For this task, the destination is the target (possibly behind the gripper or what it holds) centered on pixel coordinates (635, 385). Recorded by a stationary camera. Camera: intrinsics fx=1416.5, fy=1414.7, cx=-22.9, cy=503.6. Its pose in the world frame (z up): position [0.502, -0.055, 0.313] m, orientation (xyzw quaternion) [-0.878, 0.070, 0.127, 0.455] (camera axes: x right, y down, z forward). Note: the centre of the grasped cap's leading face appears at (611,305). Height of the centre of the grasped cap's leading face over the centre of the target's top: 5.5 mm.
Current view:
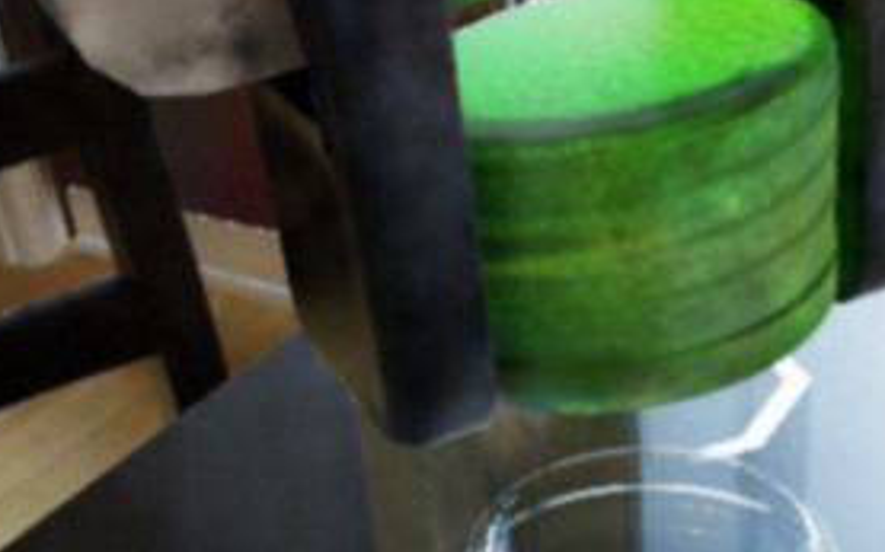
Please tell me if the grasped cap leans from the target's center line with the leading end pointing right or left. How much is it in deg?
Right, 1 degree
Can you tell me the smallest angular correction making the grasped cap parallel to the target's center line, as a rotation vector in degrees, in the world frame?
[1, 1, 0]
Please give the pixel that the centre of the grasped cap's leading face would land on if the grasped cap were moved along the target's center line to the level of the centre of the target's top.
(614,374)
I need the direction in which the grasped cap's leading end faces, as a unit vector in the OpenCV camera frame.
[0.30, 0.78, 0.54]
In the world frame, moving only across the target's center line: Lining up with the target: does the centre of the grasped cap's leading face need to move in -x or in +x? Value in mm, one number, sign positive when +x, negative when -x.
1
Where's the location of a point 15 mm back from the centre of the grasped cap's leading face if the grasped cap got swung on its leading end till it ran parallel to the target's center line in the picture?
(601,95)
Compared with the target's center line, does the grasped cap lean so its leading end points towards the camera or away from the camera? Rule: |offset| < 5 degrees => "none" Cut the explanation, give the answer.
none
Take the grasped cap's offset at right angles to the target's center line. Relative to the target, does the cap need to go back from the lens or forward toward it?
Forward toward the lens, 2 mm.
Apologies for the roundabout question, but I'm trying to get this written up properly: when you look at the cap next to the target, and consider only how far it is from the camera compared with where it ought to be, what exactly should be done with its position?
Move it closer to the camera
